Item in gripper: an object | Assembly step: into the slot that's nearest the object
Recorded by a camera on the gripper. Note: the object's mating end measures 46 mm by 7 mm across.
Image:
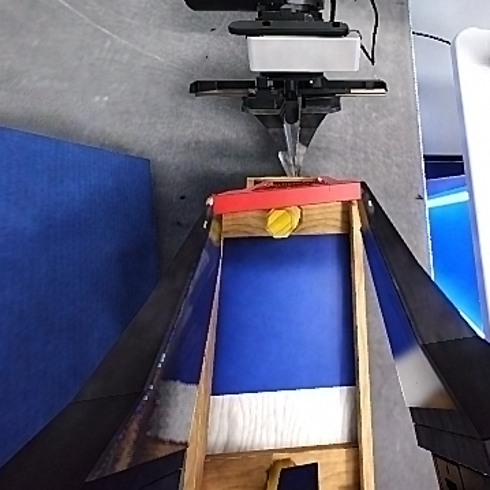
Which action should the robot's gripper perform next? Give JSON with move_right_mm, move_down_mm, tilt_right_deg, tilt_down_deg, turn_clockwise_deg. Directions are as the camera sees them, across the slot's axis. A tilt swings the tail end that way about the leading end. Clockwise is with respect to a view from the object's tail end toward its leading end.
{"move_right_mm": -6.3, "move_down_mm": 1.6, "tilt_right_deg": -1, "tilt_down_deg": -5, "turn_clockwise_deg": 4}
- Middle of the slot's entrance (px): (288, 186)
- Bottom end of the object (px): (296, 183)
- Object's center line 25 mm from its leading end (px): (295, 185)
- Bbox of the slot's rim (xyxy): [254, 178, 321, 194]
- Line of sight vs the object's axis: 3°
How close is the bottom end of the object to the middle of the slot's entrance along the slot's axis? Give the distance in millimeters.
Can't tell exactly from nearly end-on: about 0 to 23 mm. A side view would settle it.
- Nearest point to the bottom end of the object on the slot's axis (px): (287, 186)
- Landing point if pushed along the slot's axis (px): (296, 184)
